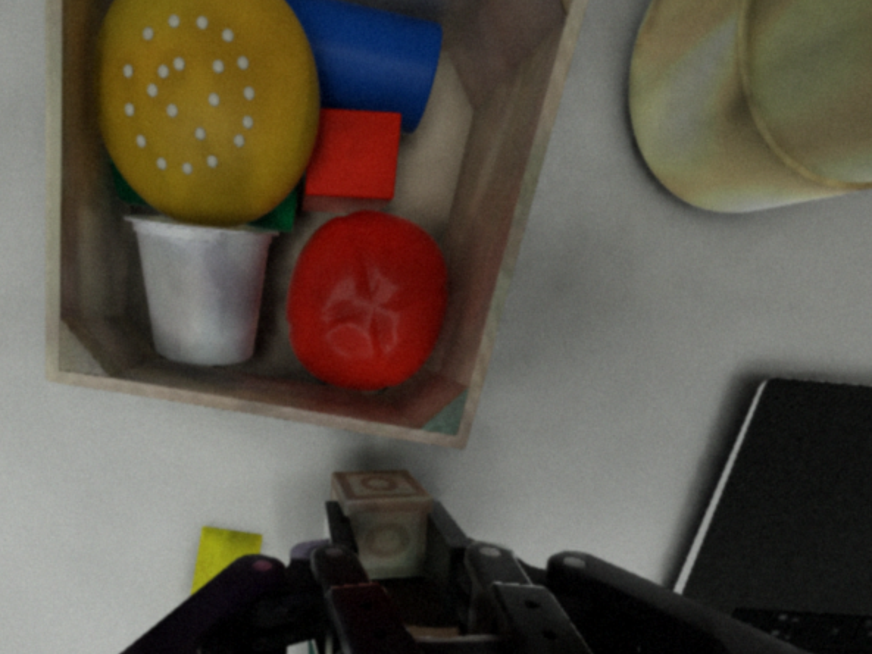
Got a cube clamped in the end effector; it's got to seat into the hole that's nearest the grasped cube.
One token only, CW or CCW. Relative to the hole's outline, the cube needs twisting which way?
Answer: CW

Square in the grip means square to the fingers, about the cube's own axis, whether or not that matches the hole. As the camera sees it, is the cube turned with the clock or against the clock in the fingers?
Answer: against

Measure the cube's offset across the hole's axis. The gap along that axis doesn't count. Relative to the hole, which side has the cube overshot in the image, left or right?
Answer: Left

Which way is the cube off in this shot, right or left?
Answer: It's off to the left.

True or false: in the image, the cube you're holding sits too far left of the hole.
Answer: True
